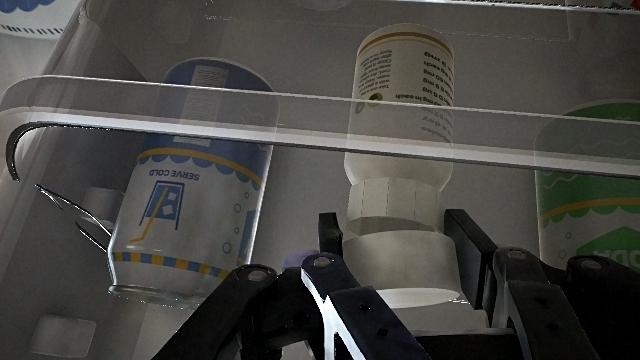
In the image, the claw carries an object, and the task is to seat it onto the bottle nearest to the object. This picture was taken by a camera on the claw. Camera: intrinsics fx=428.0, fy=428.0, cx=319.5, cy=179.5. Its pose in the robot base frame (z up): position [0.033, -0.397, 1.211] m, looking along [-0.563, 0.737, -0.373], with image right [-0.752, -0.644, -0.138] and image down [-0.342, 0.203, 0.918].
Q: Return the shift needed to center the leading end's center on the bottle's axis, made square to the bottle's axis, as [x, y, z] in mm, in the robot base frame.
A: [-3.6, 4.1, 0.0]

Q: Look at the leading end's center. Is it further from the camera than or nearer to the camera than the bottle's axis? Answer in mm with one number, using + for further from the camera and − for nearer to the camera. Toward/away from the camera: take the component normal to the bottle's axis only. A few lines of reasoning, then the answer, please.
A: Leading end at (393, 248), bottle at (392, 232)
Gap along the axis ≈ 7.9 mm
Pushed straight on, it lands at (394, 228)
Its miss has a component of 4.0 px nearer to the camera
Scale that way ≈ 0.73 px/mm
Offset = 4.0 / 0.73 = 5.5 mm
Answer: -5.5

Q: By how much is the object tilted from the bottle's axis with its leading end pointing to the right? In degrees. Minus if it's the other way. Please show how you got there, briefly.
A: Leading end at (393, 248)
10 mm back along its center line: (396, 275)
If it were straight, that would be at (391, 275)
The difference has a component of 4.8 px to the right
At about 2.79 px/mm, that's 4.8 / 2.79 = 1.7 mm
Its rear end leans asin(1.7 / 10) = 10° that way, so its leading end points to the left
Answer: -10

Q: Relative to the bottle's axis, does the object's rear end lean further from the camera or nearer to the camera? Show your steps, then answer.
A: If it were straight, the object would be seen about 76° from end-on
It's seen about 74° from end-on
Its rear end leans 76 - 74 = 2° nearer to the camera, so its leading end points further from the camera
Answer: Nearer

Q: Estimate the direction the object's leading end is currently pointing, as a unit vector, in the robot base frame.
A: [0.09, 0.15, -0.98]

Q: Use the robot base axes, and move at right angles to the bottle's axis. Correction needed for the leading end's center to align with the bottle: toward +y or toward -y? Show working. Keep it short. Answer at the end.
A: Move to the right ≈ -0.7 mm, along [-0.66, -0.75, 0.00]
Move further from the camera ≈ 5.4 mm, along [-0.75, 0.66, 0.00]
y: -0.7 × -0.75 + 5.4 × 0.66 = 4.1 mm
Answer: +y

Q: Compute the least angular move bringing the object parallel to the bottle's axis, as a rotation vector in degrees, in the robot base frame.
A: [-9, 5, 0]

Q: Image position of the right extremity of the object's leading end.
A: (453, 244)

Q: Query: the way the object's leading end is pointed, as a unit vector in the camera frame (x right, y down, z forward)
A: [-0.03, -0.90, 0.43]
